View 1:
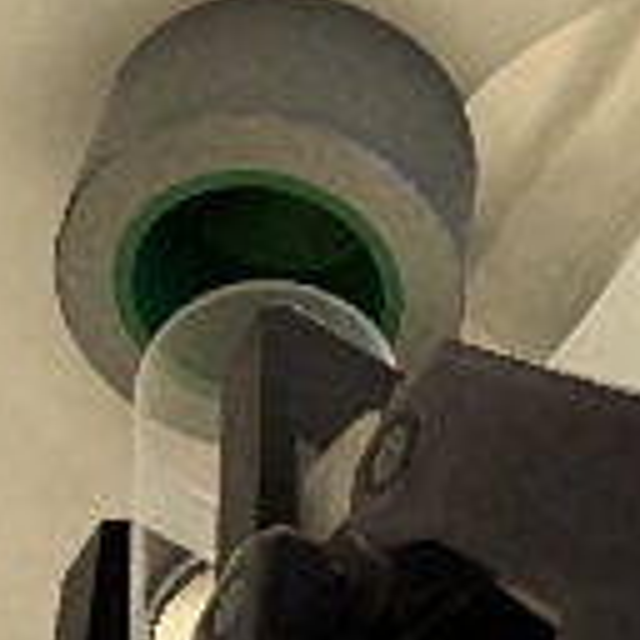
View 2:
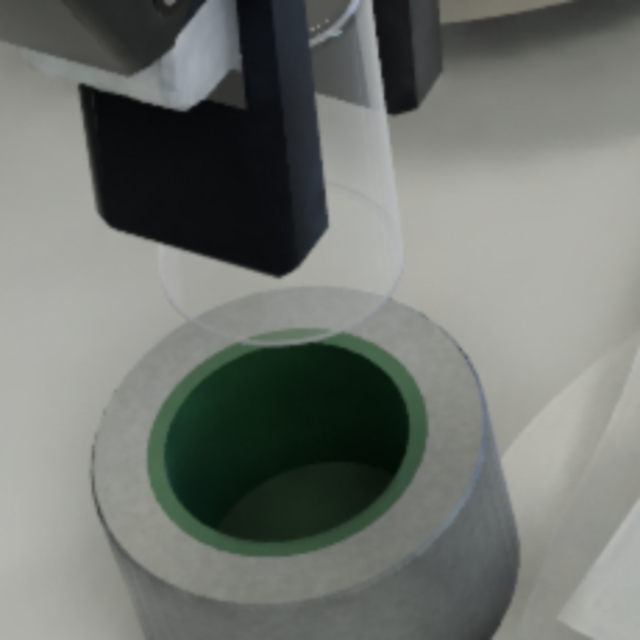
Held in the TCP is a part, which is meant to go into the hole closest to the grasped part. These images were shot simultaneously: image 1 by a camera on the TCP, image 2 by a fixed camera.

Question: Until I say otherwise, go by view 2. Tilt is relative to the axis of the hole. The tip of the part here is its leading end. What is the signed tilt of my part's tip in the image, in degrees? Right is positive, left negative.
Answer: -8°

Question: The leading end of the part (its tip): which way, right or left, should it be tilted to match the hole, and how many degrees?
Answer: Right, 8°

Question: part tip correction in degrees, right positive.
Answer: 8

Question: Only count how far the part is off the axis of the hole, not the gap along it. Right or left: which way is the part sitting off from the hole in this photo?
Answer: right

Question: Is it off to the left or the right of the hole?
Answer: right

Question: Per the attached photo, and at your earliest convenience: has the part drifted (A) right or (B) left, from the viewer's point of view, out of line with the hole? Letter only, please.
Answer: A

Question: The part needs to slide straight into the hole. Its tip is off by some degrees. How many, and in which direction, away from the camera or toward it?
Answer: 7 degrees, toward the camera.

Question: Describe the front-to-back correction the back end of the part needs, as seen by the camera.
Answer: Leaning toward the camera

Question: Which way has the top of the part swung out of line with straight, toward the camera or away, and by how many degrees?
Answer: Away from the camera, 7°

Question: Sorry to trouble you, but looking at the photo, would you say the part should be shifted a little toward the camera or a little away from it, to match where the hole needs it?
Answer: toward
